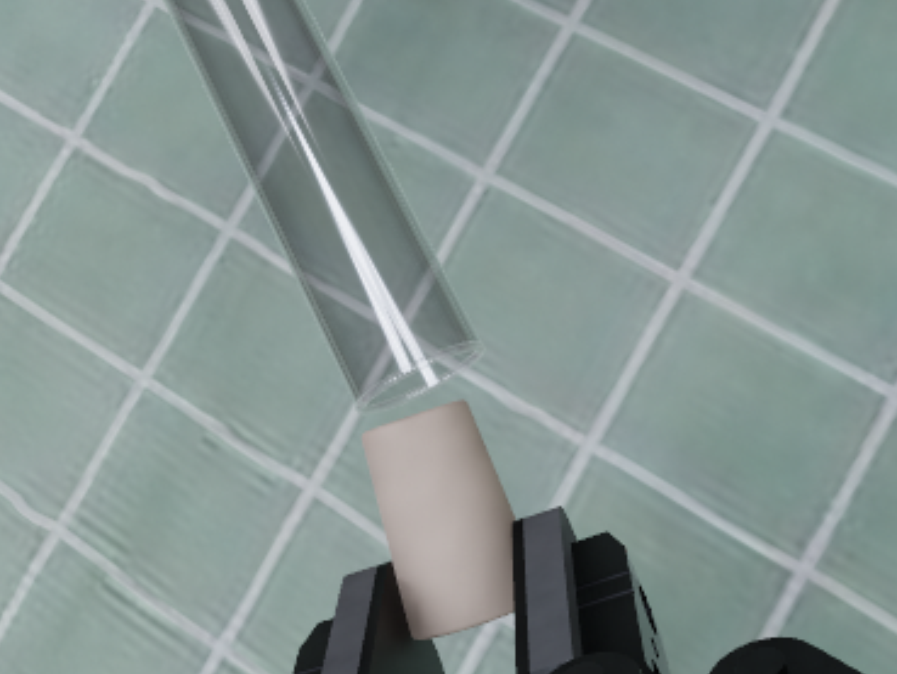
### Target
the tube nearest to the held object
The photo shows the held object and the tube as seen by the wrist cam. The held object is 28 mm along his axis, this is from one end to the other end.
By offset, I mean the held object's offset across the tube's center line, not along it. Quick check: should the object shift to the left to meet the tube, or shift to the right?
It should shift to the right.
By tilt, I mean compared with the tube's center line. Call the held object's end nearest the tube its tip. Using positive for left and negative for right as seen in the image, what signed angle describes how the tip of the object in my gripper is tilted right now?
-7.9°
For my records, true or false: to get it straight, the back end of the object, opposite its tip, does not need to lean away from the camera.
True
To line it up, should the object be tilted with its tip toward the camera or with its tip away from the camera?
Tilt it 7.3° with its tip away from the camera.
